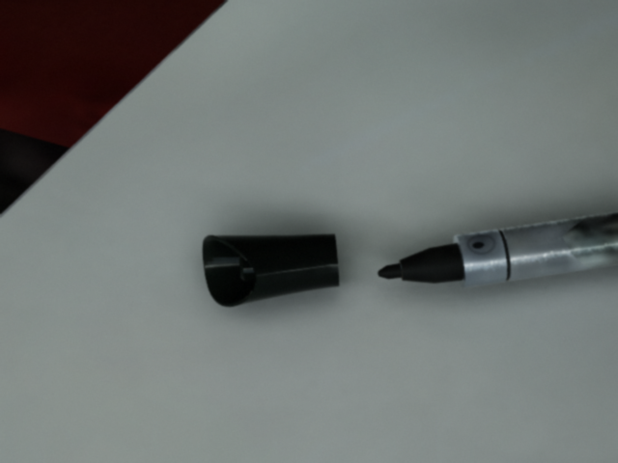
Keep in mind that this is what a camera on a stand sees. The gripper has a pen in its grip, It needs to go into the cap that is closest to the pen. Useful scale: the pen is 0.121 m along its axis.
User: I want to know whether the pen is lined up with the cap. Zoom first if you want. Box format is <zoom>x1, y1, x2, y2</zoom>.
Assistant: <zoom>300, 200, 460, 360</zoom>
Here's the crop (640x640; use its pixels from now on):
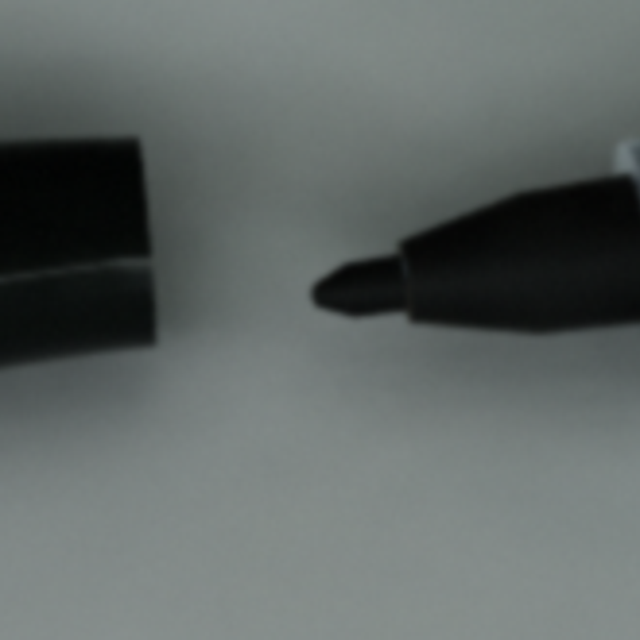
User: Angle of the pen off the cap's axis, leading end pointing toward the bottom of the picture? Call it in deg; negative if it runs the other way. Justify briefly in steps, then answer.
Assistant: Leading end at (310, 296)
20 mm back along its center line: (585, 255)
If it were straight, that would be at (589, 275)
The difference has a component of 19.6 px toward the top of the picture
At about 13.9 px/mm, that's 19.6 / 13.9 = 1.4 mm
Its back end leans asin(1.4 / 20) = 4° that way, so its leading end points toward the bottom of the picture
So: 4
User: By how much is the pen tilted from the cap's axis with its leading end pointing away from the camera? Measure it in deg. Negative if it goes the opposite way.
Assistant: -3
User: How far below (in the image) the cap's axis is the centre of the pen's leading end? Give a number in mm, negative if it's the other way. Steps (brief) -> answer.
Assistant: Leading end at (310, 296), cap at (147, 241)
Gap along the axis ≈ 11.2 mm
Pushed straight in, it lands at (154, 308)
Its miss has a component of 66.9 px toward the bottom of the picture
Scale that way ≈ 13.83 px/mm
Offset = 66.9 / 13.83 = 4.8 mm
So: 4.8
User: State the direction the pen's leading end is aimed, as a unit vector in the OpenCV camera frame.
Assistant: [-0.99, 0.14, -0.06]
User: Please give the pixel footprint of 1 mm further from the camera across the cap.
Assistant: 0.4
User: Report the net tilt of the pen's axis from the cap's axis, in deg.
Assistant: 5
